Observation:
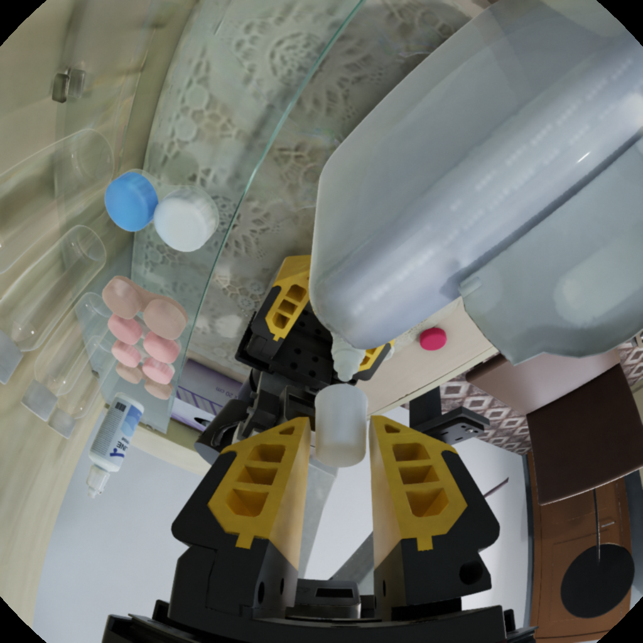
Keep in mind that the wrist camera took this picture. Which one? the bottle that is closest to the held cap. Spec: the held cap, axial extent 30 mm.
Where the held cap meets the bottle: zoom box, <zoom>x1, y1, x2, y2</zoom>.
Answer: <zoom>290, 370, 400, 480</zoom>
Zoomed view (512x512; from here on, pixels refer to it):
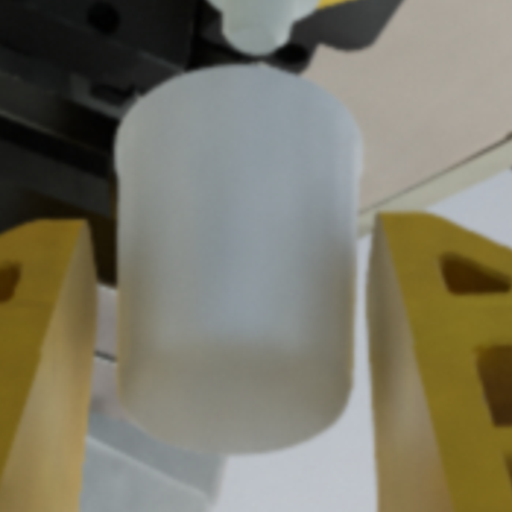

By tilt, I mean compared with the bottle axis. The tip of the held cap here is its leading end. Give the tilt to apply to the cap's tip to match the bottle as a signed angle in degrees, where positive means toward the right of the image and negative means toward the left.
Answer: +5°

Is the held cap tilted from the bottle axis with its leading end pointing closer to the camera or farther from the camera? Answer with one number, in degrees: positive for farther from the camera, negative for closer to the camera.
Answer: +16

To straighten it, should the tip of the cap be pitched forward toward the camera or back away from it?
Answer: The tip should be pitched forward toward the camera.
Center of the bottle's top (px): (254, 42)
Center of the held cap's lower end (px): (239, 150)
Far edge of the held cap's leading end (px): (231, 228)
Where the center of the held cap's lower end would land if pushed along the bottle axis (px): (253, 44)
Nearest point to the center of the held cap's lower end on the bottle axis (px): (240, 148)
